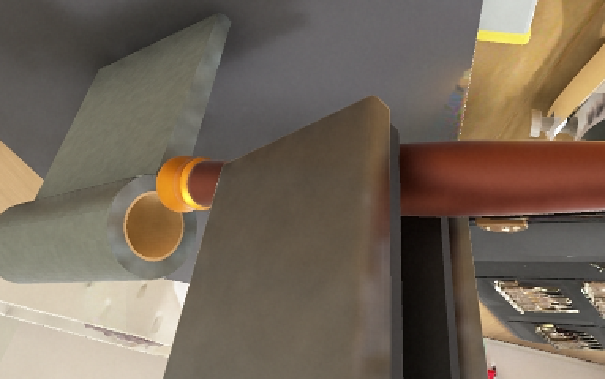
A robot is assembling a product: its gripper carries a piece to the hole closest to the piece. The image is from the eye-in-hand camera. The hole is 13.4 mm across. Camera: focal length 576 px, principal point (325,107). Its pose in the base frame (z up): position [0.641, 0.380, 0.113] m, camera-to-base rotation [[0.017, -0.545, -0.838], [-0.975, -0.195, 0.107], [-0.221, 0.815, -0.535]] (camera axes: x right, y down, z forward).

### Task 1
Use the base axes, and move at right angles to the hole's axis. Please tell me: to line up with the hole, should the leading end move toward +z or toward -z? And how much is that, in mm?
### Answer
+z, 8.1 mm
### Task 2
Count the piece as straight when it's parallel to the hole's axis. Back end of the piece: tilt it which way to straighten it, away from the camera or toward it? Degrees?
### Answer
Away from the camera, 6°
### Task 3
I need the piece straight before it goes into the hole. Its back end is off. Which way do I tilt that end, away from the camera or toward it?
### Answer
Away from the camera.
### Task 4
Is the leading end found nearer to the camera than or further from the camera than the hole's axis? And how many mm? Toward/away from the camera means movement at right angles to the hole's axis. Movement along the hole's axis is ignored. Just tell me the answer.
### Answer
further, 3.0 mm
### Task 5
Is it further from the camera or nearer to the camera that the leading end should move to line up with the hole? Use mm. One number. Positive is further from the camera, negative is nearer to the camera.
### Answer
-3.0
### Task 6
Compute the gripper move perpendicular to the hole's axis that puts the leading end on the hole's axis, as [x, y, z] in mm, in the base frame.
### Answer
[-1.5, -1.2, 8.1]
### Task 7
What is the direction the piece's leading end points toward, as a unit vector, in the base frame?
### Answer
[-0.66, 0.74, -0.14]
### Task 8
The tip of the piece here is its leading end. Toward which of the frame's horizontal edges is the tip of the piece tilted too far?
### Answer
Toward the top edge
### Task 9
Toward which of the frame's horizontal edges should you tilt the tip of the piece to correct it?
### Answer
Toward the bottom edge
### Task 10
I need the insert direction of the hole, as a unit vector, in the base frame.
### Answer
[-0.65, 0.76, 0.00]
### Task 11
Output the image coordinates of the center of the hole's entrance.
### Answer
(155,225)
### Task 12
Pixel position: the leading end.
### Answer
(179,184)
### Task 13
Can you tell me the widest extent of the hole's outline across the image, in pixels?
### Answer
64 px
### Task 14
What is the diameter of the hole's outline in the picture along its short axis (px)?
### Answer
55 px
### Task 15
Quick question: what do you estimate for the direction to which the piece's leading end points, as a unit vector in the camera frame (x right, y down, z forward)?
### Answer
[-0.70, 0.10, 0.70]
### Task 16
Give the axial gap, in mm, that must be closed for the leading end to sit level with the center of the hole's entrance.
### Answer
6.4 mm
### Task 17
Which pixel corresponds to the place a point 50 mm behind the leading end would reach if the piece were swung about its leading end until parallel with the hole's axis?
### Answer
(370,145)
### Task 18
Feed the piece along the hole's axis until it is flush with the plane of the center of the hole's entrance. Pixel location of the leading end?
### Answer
(162,187)
